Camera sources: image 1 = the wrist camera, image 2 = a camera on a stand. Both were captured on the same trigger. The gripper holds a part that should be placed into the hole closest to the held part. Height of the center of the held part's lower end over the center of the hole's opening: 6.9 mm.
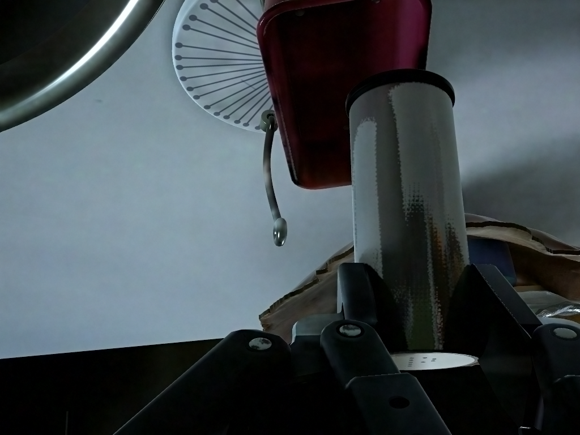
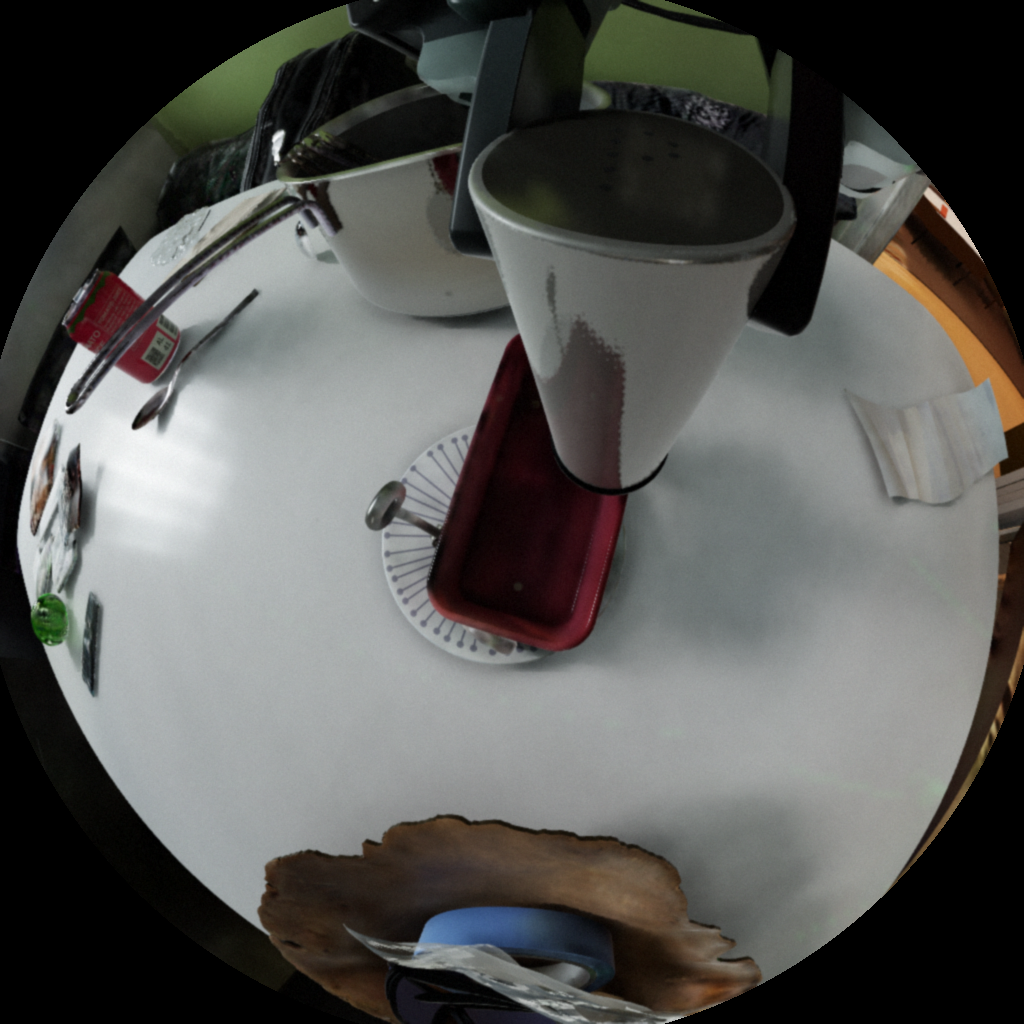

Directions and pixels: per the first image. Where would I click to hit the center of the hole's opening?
[349, 110]
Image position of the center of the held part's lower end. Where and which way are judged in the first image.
[399, 99]
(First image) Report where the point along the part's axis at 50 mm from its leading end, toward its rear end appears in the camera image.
[410, 248]
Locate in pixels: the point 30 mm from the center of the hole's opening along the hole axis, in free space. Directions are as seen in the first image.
[360, 186]
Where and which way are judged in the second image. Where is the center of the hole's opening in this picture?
[548, 468]
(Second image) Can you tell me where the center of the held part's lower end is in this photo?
[610, 437]
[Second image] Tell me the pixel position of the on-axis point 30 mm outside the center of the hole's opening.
[547, 424]
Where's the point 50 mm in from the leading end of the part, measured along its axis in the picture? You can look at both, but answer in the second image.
[623, 334]
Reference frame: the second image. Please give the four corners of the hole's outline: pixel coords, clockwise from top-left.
[519, 329], [646, 358], [579, 650], [427, 603]
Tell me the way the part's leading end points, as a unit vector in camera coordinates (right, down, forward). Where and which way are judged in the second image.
[0.20, 0.14, 0.97]
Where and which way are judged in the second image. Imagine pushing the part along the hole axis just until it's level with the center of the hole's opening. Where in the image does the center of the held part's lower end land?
[606, 446]
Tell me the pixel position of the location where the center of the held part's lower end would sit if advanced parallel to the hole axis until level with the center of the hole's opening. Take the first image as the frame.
[395, 82]
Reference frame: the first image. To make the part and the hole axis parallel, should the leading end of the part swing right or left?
Left
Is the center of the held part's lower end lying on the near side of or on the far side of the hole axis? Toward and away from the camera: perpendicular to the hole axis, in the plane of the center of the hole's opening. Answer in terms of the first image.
Near side
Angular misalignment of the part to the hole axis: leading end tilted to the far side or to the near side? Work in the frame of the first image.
Near side
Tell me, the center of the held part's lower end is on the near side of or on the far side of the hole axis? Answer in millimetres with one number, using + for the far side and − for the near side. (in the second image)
11
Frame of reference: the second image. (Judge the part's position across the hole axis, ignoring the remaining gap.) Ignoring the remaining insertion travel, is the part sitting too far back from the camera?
Yes.
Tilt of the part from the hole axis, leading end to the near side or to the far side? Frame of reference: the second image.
Far side
